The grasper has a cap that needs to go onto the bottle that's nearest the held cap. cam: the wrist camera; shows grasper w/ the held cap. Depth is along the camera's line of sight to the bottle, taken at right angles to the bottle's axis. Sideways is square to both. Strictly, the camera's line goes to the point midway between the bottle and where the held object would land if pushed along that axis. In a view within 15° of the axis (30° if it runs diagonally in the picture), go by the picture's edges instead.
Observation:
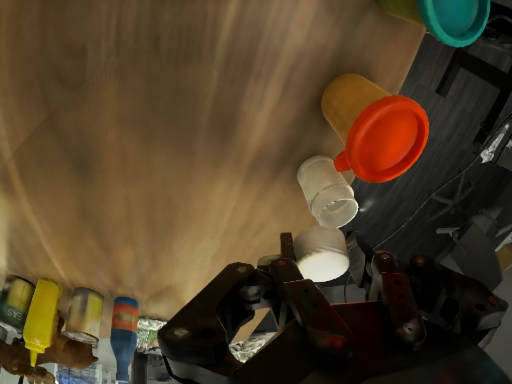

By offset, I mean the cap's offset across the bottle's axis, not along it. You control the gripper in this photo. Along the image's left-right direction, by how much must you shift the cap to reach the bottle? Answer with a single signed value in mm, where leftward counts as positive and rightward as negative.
-19.0 mm
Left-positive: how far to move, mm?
-19.0 mm
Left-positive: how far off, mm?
19.0 mm
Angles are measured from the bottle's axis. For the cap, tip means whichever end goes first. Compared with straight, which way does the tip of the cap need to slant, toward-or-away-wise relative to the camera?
Toward the camera
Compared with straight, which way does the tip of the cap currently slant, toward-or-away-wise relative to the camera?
Away from the camera
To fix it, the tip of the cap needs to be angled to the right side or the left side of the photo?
It needs to be angled to the left side.
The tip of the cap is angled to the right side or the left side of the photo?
It is angled to the right side.
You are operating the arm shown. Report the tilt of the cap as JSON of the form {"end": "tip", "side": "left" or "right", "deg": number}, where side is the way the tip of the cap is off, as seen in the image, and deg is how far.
{"end": "tip", "side": "right", "deg": 9}
